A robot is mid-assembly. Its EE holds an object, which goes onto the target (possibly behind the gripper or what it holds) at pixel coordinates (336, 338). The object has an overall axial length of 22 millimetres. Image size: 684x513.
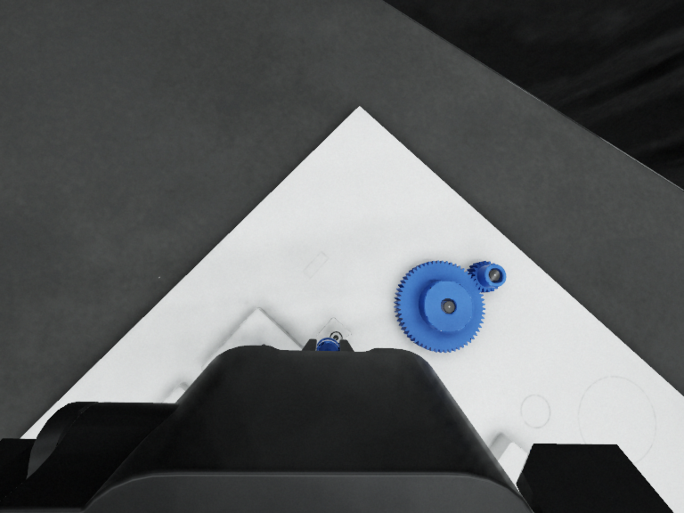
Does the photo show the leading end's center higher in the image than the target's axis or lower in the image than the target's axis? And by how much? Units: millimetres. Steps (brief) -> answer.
Leading end at (327, 349), target at (336, 338)
Gap along the axis ≈ 16.1 mm
Pushed straight on, it lands at (326, 345)
Its miss has a component of 7.4 px down in the image
Scale that way ≈ 1.64 px/mm
Offset = 7.4 / 1.64 = 4.5 mm
Final answer: lower, 4.5 mm

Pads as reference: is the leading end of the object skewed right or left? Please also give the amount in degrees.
Unclear from this view: probably between 21° left and 16° right. A closer look or another angle would help.
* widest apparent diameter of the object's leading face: 26 px
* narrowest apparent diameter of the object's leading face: 25 px
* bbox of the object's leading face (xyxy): [315, 337, 340, 362]
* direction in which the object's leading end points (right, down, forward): [-0.04, 0.17, 0.99]
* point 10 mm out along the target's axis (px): (337, 340)
